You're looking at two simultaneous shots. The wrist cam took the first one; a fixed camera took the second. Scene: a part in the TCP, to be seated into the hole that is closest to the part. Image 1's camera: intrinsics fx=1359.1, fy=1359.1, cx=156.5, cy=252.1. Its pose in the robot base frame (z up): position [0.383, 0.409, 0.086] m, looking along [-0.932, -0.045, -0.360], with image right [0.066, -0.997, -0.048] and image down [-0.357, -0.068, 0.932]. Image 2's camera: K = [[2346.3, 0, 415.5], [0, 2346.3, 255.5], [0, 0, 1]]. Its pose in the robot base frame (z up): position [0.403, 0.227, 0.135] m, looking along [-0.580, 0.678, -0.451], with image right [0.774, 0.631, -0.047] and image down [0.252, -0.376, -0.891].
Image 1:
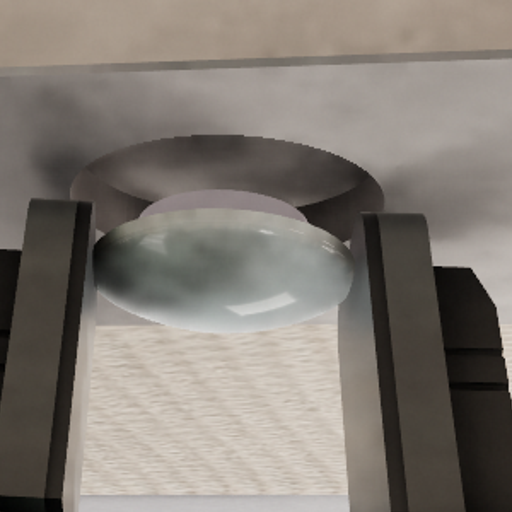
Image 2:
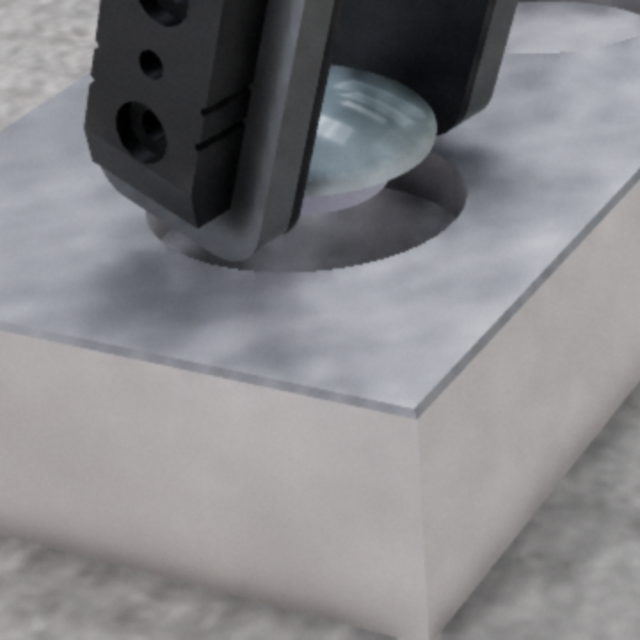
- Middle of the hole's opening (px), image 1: [226, 204]
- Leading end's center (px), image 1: [223, 228]
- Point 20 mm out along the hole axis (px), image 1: [220, 376]
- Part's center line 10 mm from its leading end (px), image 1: [220, 311]
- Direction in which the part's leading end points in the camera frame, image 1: [0.05, -0.91, 0.41]
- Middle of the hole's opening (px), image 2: [306, 198]
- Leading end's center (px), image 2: [300, 174]
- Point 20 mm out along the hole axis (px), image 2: [293, 26]
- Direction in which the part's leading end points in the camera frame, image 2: [0.00, 0.88, 0.48]
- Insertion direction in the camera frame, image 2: [0.05, 0.89, 0.45]
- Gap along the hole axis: 2.7 mm
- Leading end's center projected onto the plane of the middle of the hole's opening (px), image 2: [302, 196]
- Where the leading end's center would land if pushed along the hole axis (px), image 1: [223, 206]
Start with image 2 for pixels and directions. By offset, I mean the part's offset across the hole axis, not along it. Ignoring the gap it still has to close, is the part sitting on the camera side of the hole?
No
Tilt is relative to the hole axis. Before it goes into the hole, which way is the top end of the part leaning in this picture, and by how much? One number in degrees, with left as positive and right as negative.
-2.5°
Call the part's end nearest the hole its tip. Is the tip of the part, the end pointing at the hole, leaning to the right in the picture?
No
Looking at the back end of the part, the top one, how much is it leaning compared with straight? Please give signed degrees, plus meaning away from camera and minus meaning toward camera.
-1.9°
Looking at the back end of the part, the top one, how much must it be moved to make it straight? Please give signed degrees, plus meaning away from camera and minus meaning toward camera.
+1.9°
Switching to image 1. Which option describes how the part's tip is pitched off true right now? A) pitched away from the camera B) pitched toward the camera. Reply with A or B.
A
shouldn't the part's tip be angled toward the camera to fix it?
yes
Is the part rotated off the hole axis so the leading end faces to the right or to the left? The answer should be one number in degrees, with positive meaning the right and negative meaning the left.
0.0
